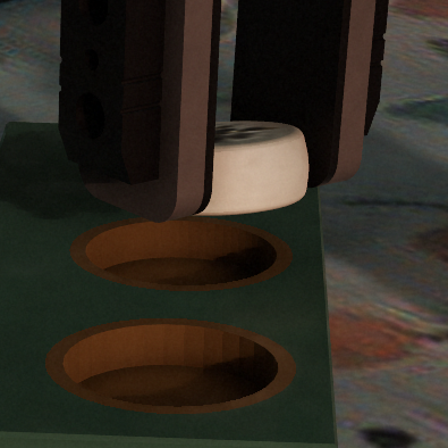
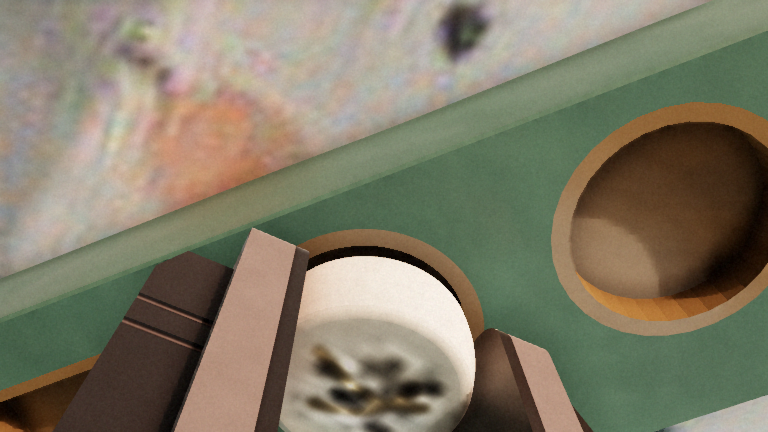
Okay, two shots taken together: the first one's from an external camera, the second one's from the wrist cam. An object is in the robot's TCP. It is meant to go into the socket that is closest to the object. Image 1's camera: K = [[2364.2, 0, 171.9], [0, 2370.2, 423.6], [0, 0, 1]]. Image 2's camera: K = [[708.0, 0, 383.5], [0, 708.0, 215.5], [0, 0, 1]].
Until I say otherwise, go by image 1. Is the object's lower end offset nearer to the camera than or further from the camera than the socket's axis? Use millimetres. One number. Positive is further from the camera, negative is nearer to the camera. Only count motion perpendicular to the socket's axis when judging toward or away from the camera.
-3.3

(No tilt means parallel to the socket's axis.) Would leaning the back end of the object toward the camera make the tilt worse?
No

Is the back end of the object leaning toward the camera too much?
No
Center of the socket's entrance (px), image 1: (181, 251)
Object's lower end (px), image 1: (225, 201)
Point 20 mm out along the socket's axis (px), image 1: (184, 123)
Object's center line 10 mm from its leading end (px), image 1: (222, 133)
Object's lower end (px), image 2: (369, 332)
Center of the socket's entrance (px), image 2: (363, 339)
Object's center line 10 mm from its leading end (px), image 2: (363, 393)
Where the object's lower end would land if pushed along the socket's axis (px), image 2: (367, 294)
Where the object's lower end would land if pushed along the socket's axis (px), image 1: (223, 260)

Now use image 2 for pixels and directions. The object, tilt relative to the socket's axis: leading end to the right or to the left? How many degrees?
Right, 5°

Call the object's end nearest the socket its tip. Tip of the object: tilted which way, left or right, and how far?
5° to the right

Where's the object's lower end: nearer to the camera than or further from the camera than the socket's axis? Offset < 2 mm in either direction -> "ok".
Nearer

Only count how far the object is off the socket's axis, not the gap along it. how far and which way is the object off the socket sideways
0.8 mm right
